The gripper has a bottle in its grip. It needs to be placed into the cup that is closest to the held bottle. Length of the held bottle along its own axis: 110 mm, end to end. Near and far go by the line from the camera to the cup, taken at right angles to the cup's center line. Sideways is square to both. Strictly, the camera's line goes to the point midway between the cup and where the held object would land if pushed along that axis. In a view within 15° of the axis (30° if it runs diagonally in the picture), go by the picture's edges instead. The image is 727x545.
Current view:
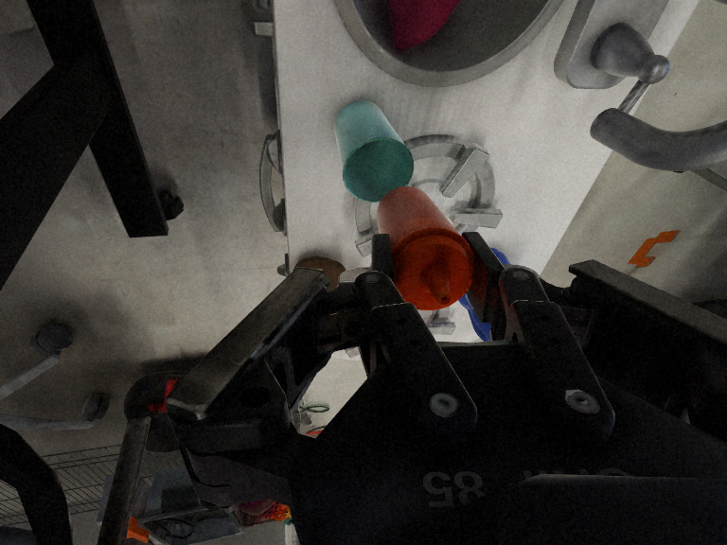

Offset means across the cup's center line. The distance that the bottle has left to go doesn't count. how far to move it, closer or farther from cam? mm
closer, 5.7 mm
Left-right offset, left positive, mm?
-4.5 mm
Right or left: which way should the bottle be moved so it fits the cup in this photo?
left
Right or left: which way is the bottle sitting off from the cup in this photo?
right
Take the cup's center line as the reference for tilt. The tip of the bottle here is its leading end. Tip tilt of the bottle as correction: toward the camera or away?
As correction, the tip should be tilted 24° toward the camera.
